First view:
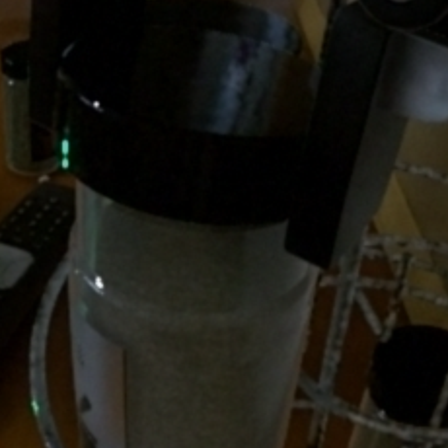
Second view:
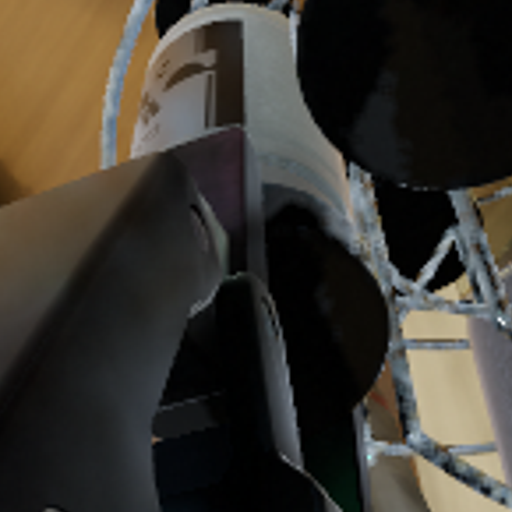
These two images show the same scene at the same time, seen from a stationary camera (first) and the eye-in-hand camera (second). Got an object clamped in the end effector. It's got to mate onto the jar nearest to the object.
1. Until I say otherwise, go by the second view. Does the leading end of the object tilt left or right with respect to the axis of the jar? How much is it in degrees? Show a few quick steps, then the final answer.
Leading end at (237, 302)
10 mm back along its center line: (243, 342)
If it were straight, that would be at (237, 342)
The difference has a component of 6.3 px right
At about 6.6 px/mm, that's 6.3 / 6.6 = 1.0 mm
Its back end leans asin(1.0 / 10) = 6° that way, so its leading end points left
Answer: Left, 6 degrees
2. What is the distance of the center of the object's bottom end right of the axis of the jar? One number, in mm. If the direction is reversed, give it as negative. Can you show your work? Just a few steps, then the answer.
Leading end at (237, 302), jar at (236, 259)
Gap along the axis ≈ 15.2 mm
Pushed straight on, it lands at (237, 249)
Its miss has a component of 0.9 px right
Scale that way ≈ 5.79 px/mm
Offset = 0.9 / 5.79 = 0.2 mm
Answer: +0.2
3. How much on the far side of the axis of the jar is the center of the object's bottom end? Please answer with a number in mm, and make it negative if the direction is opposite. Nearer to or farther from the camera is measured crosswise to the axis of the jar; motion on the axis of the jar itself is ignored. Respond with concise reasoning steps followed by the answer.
The second view: leading end at (237, 302), jar at (236, 259)
The first view: leading end at (195, 148), jar at (195, 234)
Let g be the gap along the axis, d the offset away from the second view's camera, and s the offset to the right in the second view
s ≈ 0.1 mm
In the second view it looks 6.8 mm out along the axis: 0.57 g + 0.82 d = 6.8
In the first view it looks 13.4 mm out along the axis: 0.81 g - 0.47 d + 0.35 s = 13.4
Solving: g = 15.2 mm, d = -2.3 mm
Answer: -2.3
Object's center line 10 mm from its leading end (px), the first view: (206, 89)
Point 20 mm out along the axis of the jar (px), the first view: (205, 127)
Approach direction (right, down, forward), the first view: [-0.18, 0.84, 0.52]
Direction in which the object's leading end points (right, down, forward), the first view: [-0.24, 0.86, 0.45]
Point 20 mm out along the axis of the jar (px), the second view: (236, 332)
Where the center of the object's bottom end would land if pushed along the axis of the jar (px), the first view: (189, 227)
